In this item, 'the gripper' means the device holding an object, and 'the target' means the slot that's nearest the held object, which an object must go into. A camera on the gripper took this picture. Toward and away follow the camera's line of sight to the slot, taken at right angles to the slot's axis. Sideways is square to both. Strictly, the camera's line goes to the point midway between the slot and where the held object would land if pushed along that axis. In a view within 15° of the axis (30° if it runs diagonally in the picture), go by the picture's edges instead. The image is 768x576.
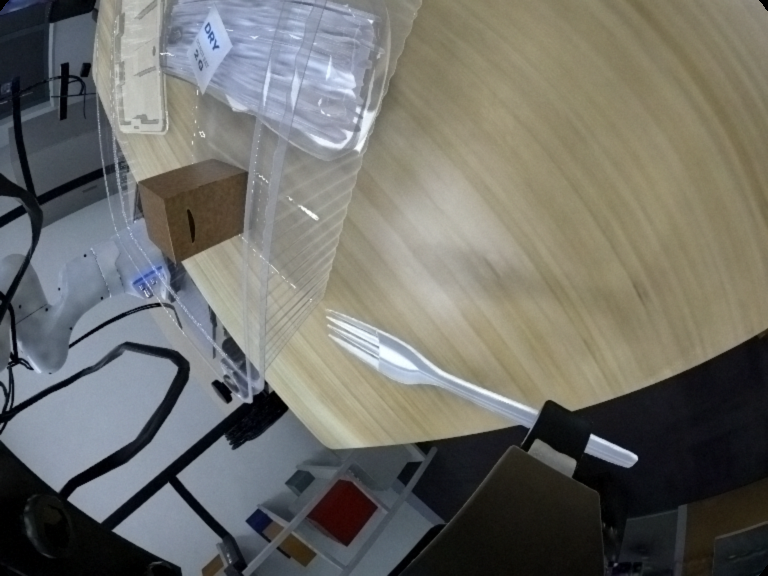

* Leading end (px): [326, 321]
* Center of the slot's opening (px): [192, 225]
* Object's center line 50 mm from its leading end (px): [404, 361]
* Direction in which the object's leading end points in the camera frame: [-0.79, -0.31, 0.52]
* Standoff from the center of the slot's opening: 126.1 mm
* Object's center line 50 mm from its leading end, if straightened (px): [406, 369]
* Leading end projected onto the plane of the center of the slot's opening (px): [204, 238]

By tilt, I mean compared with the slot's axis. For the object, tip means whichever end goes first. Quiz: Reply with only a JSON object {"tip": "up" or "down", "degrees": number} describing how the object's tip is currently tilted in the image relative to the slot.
{"tip": "down", "degrees": 3}

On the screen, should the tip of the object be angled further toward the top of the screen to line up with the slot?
Yes

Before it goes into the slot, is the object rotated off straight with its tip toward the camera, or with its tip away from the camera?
It's rotated with its tip away from the camera.

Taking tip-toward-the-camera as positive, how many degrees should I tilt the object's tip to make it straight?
11 degrees

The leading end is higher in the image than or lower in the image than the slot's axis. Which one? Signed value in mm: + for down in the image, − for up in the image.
2.9

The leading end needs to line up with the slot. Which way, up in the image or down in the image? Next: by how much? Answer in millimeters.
Up, 2.9 mm

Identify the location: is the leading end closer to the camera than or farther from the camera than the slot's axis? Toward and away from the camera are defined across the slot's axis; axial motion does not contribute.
Farther
